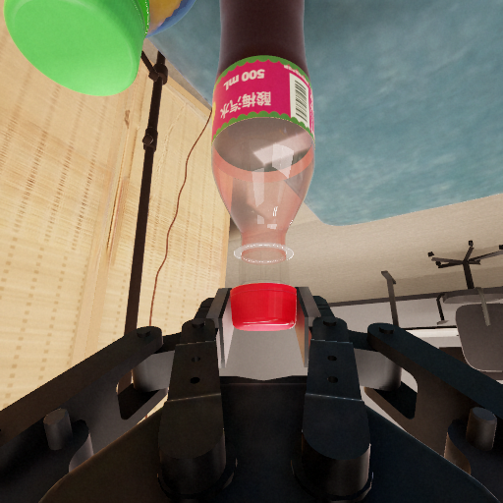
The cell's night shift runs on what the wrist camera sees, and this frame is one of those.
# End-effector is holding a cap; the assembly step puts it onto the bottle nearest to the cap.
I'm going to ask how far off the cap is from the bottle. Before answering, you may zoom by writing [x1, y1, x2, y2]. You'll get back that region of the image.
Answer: [210, 240, 310, 340]
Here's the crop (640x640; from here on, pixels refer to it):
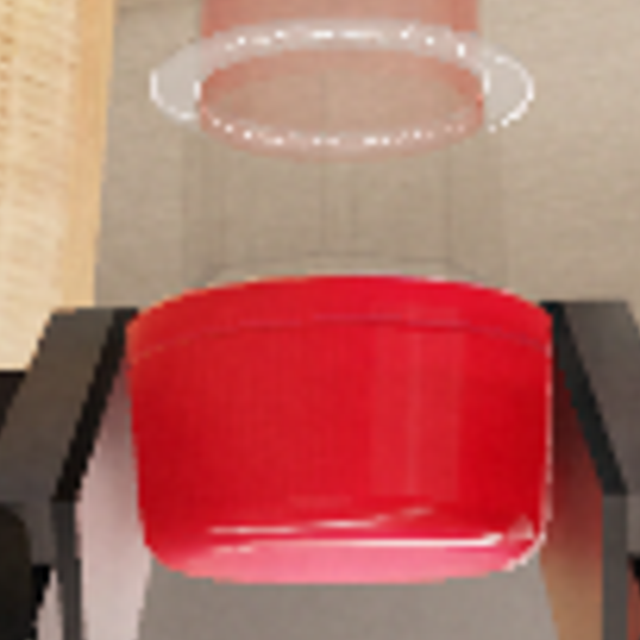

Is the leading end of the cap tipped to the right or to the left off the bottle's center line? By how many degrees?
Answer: left, 1 deg

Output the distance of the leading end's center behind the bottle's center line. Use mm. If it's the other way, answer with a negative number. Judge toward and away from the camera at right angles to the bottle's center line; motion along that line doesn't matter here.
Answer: -9.1

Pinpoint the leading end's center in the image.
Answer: [338, 325]

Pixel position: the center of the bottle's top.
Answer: [342, 292]

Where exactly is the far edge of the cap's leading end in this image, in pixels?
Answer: [339, 369]

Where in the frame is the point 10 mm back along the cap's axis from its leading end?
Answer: [341, 457]

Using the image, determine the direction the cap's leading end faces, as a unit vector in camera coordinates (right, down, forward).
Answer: [-0.01, -0.94, 0.35]

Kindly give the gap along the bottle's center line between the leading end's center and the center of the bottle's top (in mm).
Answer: 4.8 mm

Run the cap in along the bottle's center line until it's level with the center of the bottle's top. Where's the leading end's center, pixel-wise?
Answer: [338, 264]

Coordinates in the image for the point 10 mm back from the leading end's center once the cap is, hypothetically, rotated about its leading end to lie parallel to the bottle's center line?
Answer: [339, 458]
